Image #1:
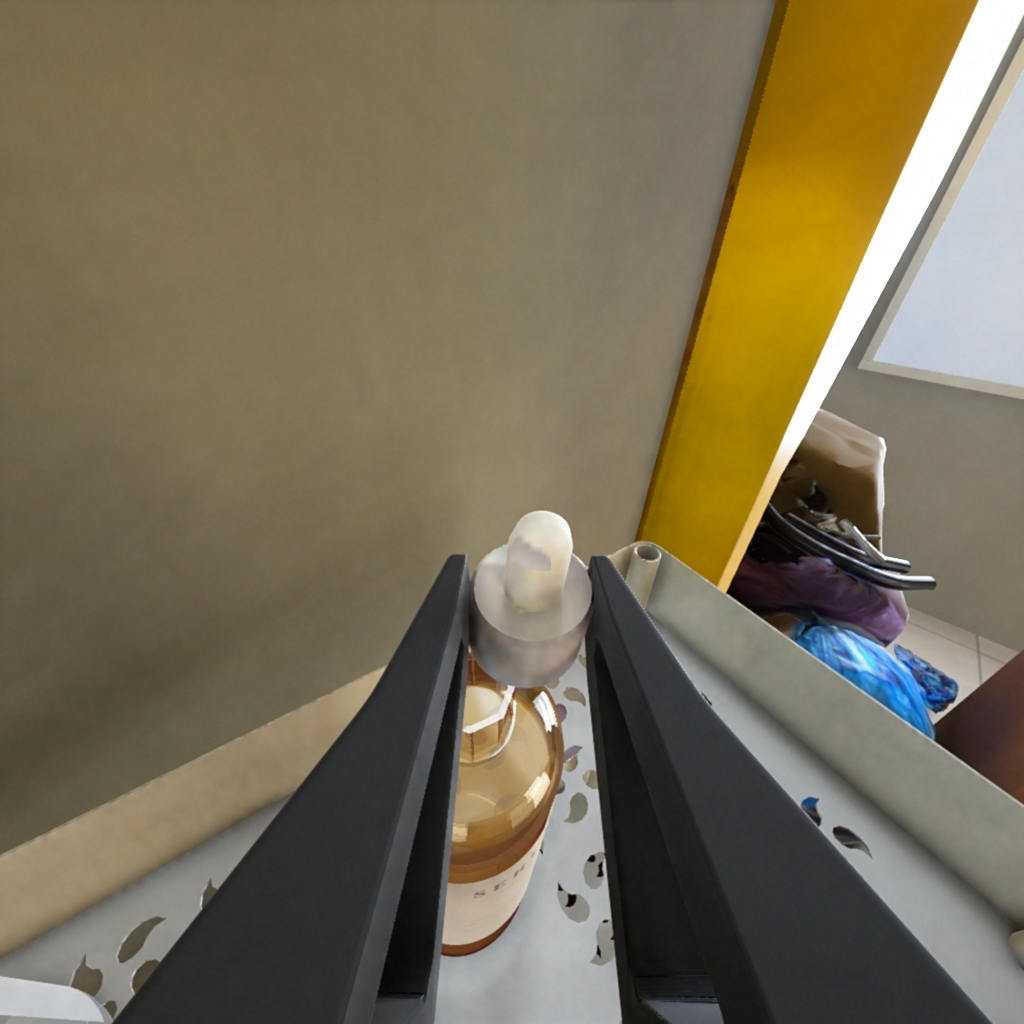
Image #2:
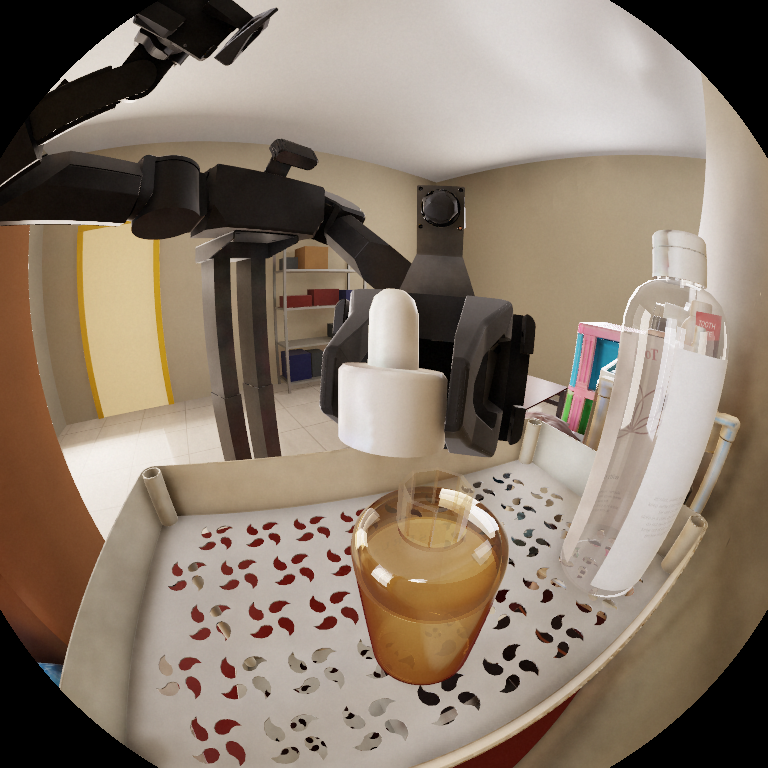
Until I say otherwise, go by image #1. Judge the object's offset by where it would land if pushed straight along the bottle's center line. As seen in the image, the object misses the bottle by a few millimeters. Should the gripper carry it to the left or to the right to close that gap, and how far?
To the left, 11.7 mm
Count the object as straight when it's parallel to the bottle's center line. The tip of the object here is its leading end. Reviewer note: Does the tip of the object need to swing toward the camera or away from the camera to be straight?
The tip needs to swing 12° toward the camera.
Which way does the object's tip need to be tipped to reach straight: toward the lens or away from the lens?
Toward the lens, by 12°.
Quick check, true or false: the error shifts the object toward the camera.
False
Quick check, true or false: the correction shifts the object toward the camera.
True
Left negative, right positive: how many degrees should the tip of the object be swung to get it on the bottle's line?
-2°
